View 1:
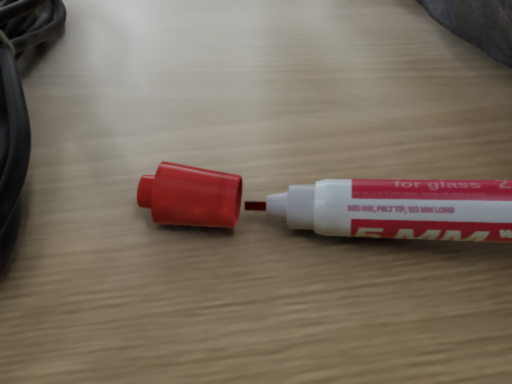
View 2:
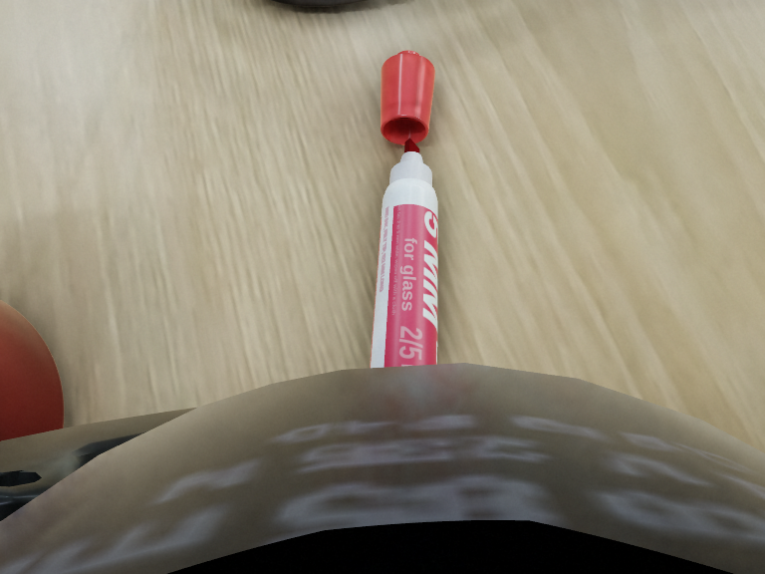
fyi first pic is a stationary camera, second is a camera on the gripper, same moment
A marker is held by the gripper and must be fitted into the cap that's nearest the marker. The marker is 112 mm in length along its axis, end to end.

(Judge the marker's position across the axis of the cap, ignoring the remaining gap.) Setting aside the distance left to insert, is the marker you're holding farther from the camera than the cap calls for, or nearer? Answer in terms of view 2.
Farther
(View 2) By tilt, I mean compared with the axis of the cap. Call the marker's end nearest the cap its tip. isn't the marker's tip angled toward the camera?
no
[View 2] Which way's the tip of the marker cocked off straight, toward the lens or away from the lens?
Away
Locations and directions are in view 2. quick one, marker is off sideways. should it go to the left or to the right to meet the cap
to the left
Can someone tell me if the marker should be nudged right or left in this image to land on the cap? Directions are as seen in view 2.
It should be nudged left.
